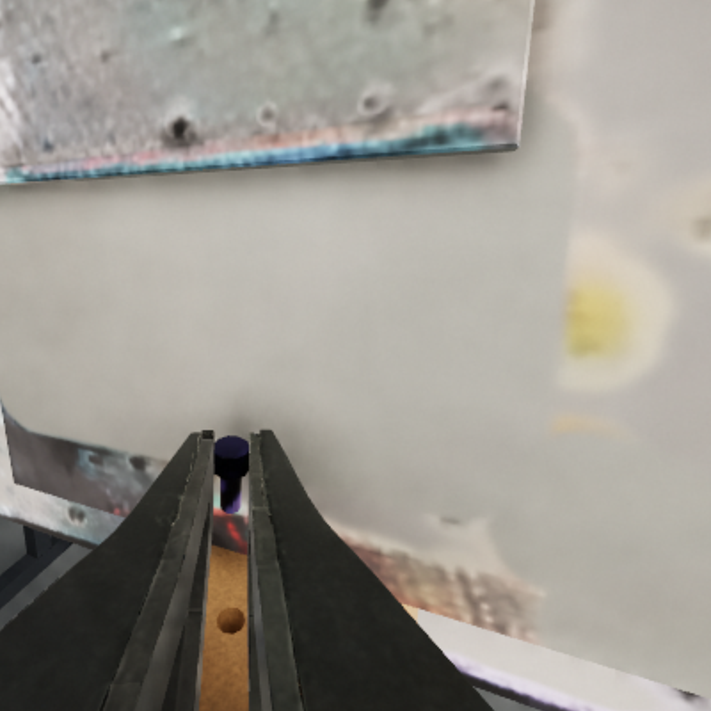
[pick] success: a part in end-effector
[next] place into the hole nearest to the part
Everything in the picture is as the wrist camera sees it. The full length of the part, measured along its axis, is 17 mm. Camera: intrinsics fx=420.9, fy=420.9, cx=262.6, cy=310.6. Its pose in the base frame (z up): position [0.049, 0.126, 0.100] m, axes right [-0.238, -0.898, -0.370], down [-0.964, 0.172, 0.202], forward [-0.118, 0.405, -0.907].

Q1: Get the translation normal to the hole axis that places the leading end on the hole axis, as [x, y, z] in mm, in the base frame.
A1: [-0.4, -1.5, 3.4]
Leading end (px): (230, 507)
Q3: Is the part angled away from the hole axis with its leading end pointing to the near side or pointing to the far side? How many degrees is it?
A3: 5° to the far side
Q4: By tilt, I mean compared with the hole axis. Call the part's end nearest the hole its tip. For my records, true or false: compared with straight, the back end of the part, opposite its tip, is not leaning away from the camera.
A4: True
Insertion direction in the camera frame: [-0.01, 0.97, 0.22]
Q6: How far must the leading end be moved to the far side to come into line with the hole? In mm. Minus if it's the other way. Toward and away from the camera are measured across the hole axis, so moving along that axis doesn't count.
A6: -3.7
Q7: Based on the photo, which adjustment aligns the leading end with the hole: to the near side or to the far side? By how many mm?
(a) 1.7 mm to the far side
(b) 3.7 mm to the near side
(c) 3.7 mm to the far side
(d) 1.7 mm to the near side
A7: b
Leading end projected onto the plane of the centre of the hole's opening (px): (231, 606)
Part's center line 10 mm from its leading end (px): (230, 472)
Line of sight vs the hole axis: 41°
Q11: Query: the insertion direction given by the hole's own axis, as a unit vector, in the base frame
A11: [-0.96, 0.27, 0.00]
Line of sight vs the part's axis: 47°
